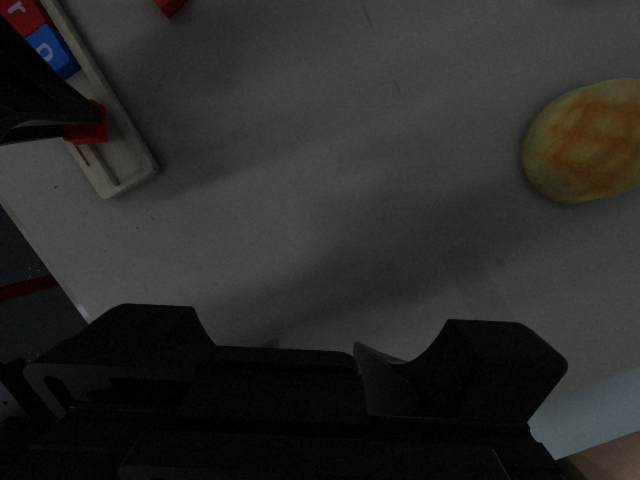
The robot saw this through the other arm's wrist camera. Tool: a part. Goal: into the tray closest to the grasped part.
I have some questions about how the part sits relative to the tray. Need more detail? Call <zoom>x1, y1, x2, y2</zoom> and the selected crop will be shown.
<zoom>0, 20, 260, 280</zoom>
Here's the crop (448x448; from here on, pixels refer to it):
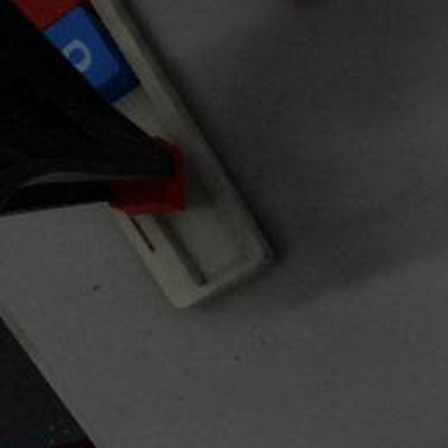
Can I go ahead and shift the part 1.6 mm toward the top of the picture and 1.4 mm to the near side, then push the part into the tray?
Not yet. Swing the part's rear end 6° toward the bottom of the picture and 5° to the near side, pivoting on its leading end. Twist it 24° counterclockwise, as seen from its rear end. Then make that move, and guide it straight in.
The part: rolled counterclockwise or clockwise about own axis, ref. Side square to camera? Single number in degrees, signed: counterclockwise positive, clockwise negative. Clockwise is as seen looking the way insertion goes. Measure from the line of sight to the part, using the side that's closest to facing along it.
27
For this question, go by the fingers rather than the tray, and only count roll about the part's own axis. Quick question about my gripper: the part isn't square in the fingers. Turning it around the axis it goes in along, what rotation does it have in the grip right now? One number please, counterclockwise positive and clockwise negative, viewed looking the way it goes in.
-15°
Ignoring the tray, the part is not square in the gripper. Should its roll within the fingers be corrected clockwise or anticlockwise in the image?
Anticlockwise
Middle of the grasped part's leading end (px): (156, 182)
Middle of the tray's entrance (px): (166, 182)
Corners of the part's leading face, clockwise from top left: (125, 153), (181, 147), (187, 210), (131, 216)
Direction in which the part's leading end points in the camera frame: [0.07, -0.03, 1.00]
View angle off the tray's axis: 48°
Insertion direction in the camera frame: [0.02, -0.16, 0.99]
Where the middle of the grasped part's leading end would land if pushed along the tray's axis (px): (163, 184)
